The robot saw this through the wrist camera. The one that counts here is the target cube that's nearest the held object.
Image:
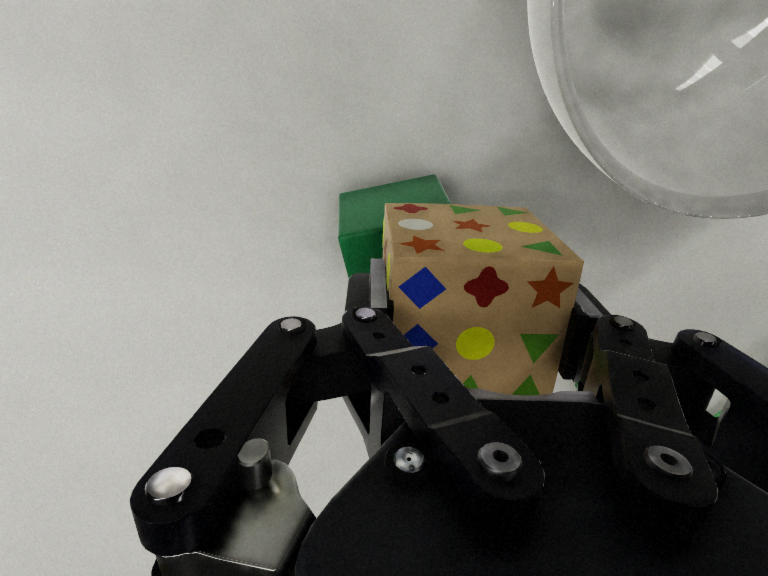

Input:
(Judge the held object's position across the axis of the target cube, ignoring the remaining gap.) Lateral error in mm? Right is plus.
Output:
18 mm

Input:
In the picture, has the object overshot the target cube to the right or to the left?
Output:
It has overshot to the right.

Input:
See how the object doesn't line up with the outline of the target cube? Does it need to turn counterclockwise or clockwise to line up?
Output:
counterclockwise

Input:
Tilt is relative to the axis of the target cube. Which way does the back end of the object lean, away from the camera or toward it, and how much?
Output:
Toward the camera, 6 degrees.

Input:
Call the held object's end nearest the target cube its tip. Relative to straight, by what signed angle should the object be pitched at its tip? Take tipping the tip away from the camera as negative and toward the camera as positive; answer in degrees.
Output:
+6°

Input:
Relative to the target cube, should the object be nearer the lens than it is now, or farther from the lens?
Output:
Farther

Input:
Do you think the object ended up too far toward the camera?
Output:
Yes

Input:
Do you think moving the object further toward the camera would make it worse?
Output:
Yes
